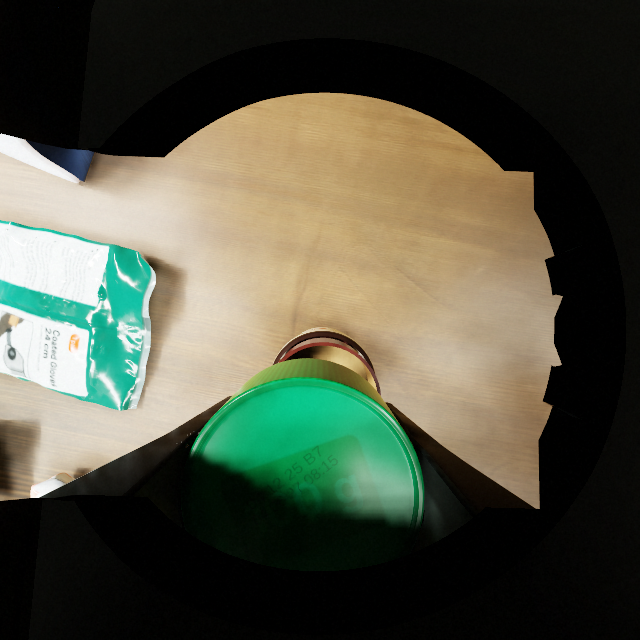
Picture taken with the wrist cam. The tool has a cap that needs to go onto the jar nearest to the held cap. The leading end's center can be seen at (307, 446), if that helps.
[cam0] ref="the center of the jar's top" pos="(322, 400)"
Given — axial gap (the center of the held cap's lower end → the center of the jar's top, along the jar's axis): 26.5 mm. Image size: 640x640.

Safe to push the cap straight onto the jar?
No. Move the cap 5.7 mm right and 7.4 mm closer to the camera. Then push it straight on.
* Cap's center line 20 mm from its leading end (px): (303, 488)
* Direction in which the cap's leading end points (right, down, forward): [0.00, -0.03, 1.00]
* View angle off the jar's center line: 22°
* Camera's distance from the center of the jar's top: 11.6 cm
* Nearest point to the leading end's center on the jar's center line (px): (323, 427)
